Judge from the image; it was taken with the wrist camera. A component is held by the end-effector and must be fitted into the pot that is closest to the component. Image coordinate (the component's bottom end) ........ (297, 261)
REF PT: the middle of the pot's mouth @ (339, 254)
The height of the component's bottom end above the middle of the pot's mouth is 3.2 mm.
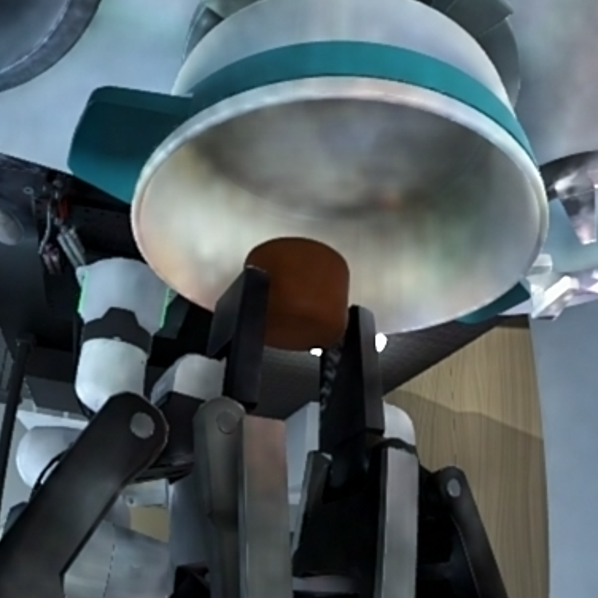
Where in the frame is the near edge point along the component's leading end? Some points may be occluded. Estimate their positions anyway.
(296, 232)
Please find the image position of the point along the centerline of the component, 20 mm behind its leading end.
(290, 322)
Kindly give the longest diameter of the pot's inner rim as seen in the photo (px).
399 px
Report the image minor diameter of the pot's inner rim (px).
233 px
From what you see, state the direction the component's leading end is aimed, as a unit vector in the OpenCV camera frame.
[0.11, -0.90, 0.41]
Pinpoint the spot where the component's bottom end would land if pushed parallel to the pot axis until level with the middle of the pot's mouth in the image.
(298, 252)
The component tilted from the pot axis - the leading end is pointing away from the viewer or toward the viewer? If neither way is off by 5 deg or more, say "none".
none
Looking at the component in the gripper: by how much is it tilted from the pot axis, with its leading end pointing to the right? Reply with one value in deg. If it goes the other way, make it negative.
+3.2
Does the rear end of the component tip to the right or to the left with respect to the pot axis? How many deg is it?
left, 3.2 deg
